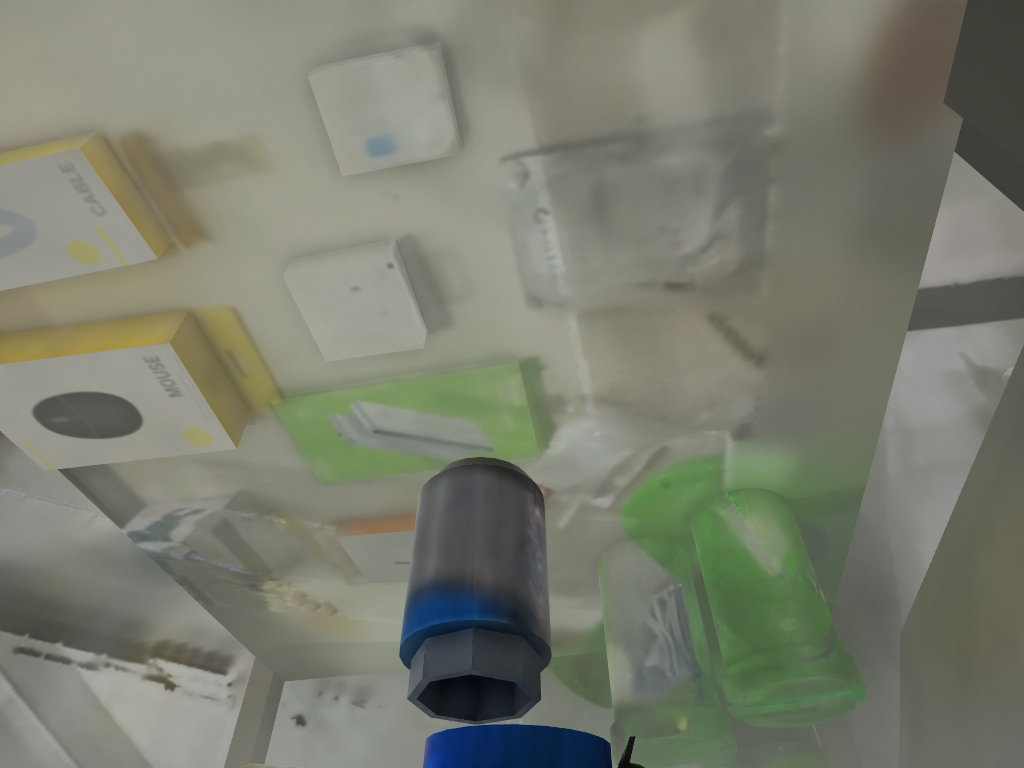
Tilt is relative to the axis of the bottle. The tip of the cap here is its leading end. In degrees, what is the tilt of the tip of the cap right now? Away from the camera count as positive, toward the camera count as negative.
-7.3°

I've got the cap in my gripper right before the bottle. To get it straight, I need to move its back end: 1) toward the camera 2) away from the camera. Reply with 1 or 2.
1

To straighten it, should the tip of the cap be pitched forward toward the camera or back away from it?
The tip should be pitched back away from the camera.

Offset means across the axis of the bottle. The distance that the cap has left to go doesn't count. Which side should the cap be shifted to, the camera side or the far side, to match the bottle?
The far side, 6.3 mm.

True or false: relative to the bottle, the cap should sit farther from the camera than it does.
True

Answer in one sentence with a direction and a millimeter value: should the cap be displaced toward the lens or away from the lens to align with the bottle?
It should be displaced 6.3 mm away from the lens.

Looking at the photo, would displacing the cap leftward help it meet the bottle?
Yes

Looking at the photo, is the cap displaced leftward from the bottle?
No
